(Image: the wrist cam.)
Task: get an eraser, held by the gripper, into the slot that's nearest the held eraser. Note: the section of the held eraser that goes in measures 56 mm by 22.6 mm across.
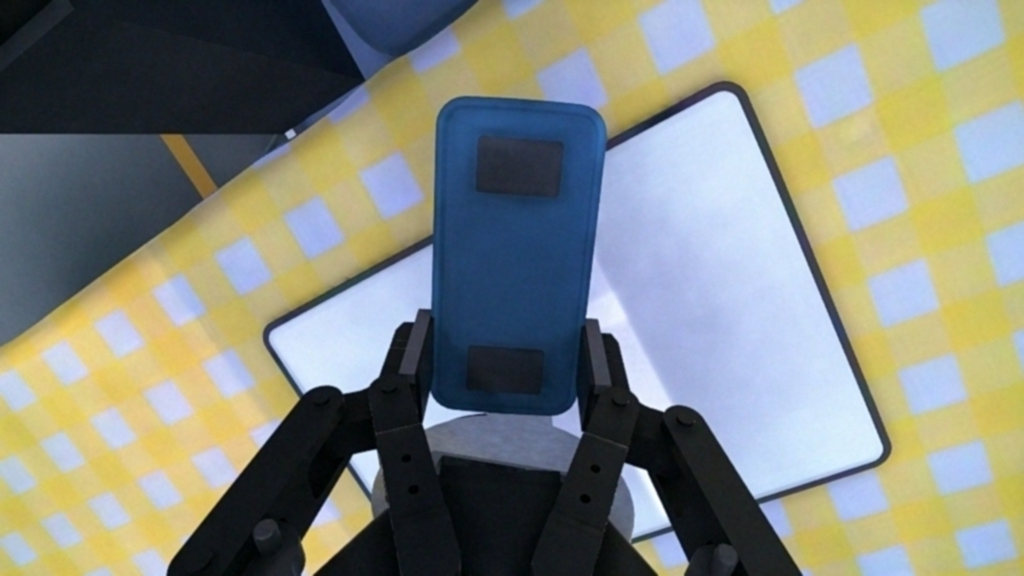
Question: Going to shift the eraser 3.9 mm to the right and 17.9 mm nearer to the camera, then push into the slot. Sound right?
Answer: No. Roll the eraser 7.7° clockwise, as seen from its tail end. Then make that move, and slide it straight in.
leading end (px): (502, 400)
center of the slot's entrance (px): (504, 484)
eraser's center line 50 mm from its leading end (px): (510, 280)
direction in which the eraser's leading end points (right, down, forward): [-0.07, 0.96, 0.28]
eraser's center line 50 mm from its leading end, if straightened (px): (513, 281)
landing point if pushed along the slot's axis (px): (497, 454)
